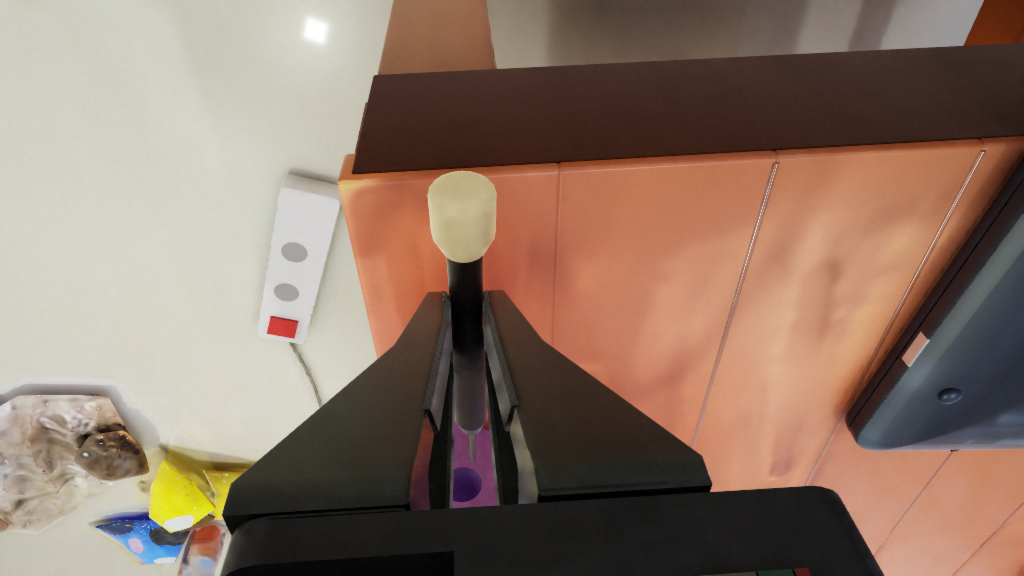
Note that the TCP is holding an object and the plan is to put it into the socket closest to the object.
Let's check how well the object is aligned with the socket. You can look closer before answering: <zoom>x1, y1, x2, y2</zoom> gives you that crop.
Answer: <zoom>400, 360, 590, 550</zoom>
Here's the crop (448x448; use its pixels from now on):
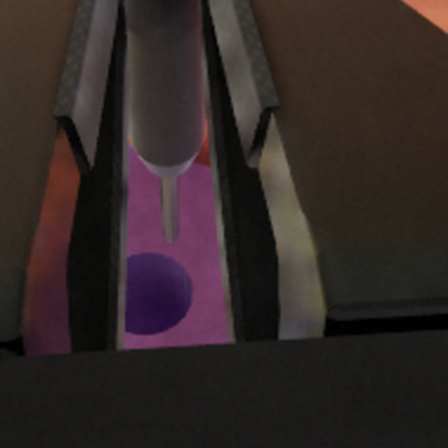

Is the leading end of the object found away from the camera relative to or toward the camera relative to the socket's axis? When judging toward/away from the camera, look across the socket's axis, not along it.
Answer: Toward

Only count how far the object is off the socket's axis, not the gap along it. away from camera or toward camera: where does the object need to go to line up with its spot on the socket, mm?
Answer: away from camera, 1.4 mm

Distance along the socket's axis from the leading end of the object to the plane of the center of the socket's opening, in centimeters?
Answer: 1.41 cm

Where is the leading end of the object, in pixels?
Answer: (171, 242)

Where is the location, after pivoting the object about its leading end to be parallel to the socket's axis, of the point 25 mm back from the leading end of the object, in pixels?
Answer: (168, 125)

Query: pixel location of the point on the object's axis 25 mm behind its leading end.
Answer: (168, 149)

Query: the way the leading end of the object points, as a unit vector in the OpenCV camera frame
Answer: [-0.03, 0.66, 0.75]

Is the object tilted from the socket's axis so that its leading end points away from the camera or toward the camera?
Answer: Away

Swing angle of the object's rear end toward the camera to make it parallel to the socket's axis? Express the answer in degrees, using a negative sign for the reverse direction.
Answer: -8

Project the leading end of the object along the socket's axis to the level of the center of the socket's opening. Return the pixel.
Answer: (173, 300)

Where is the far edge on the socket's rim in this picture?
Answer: (145, 252)
